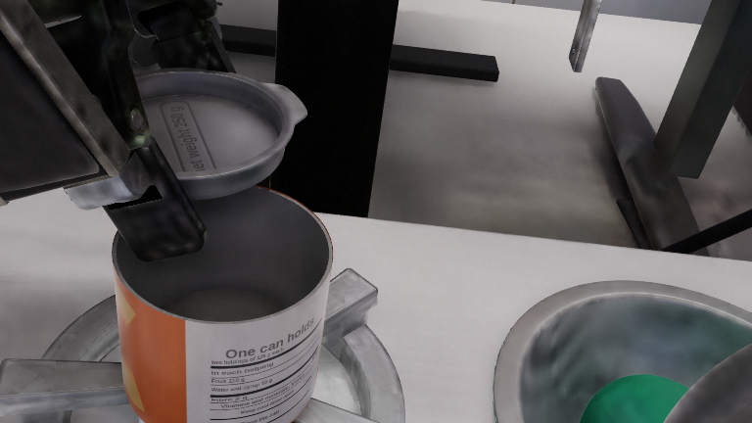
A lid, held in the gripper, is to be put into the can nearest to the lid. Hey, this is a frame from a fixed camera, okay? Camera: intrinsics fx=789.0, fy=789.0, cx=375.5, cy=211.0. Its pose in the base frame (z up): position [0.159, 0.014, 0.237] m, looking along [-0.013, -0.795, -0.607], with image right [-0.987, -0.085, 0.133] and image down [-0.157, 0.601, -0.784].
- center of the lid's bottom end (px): (188, 143)
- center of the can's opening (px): (225, 246)
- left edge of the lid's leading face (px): (88, 143)
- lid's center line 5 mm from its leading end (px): (188, 129)
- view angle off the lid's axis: 57°
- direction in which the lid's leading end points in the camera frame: [-0.10, 0.79, 0.60]
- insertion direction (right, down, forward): [-0.13, 0.78, 0.61]
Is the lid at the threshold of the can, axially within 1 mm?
no
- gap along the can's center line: 14 mm
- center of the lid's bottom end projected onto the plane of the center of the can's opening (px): (189, 180)
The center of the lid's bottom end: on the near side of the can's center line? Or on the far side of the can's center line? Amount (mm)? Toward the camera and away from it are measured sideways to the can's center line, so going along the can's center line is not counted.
33 mm to the far side
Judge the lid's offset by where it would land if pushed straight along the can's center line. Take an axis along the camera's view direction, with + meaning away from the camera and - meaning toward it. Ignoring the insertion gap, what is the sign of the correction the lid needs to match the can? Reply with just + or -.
-
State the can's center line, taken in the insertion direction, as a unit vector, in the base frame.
[0.00, 0.00, -1.00]
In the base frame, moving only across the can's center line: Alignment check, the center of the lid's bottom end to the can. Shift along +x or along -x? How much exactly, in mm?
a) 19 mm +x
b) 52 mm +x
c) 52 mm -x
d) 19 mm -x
d
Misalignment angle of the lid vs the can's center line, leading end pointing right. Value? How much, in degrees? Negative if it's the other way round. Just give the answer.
2
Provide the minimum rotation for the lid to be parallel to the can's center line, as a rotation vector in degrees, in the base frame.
[0, -2, 0]
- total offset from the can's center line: 35 mm
